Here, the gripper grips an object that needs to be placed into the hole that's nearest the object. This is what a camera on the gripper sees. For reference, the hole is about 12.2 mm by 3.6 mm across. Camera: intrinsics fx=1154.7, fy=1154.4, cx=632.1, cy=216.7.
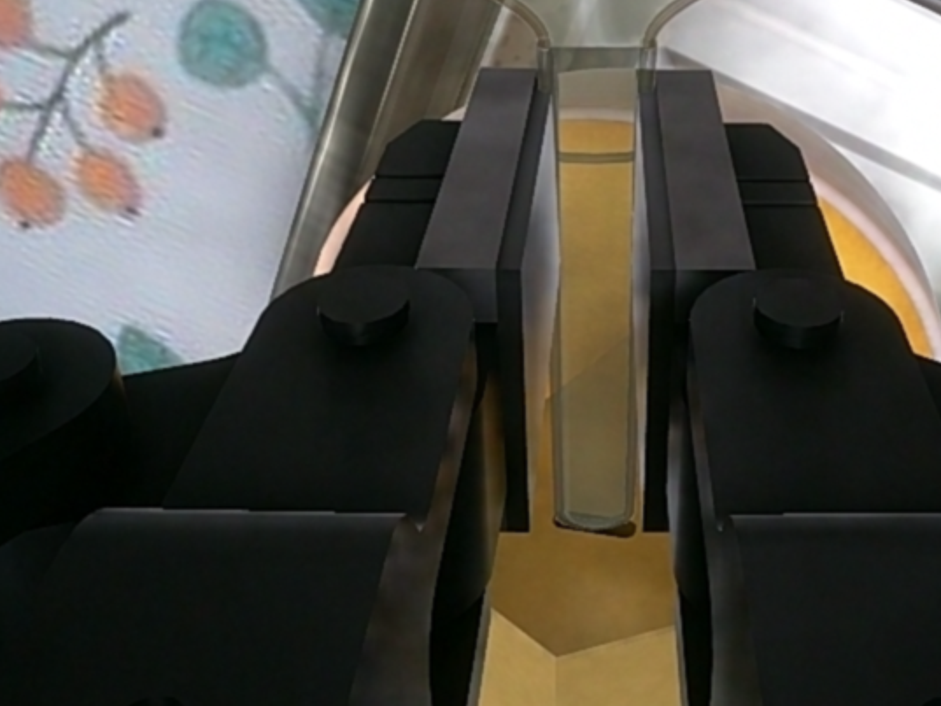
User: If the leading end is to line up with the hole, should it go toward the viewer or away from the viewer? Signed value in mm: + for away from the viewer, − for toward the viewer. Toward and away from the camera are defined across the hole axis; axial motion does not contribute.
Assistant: 6.9
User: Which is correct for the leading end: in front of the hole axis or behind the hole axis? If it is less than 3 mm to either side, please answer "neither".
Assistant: in front
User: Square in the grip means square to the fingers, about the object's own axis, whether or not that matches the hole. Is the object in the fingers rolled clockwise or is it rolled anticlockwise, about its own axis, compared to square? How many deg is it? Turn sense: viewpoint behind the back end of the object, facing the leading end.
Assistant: 2 degrees anticlockwise
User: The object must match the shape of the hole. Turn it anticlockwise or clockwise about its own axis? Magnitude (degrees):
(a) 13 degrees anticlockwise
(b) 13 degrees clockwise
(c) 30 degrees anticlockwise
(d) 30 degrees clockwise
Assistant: b
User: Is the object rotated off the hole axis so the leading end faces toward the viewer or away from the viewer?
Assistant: away
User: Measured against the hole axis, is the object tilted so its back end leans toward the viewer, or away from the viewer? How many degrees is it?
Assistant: 18 degrees toward
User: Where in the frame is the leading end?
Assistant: [594, 526]
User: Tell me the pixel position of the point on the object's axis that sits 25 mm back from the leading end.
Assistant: [594, 431]
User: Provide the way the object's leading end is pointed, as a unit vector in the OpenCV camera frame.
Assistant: [-0.03, 0.66, 0.75]
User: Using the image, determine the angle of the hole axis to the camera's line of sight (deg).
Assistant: 44
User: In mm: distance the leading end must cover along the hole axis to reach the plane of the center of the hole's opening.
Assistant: 6.5 mm
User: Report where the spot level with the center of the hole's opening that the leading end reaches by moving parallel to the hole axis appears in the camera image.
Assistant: [593, 560]
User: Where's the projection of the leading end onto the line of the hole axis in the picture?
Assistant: [594, 490]
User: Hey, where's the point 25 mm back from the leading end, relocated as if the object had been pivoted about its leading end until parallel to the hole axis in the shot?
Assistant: [597, 383]
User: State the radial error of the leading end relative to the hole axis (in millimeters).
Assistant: 6.9
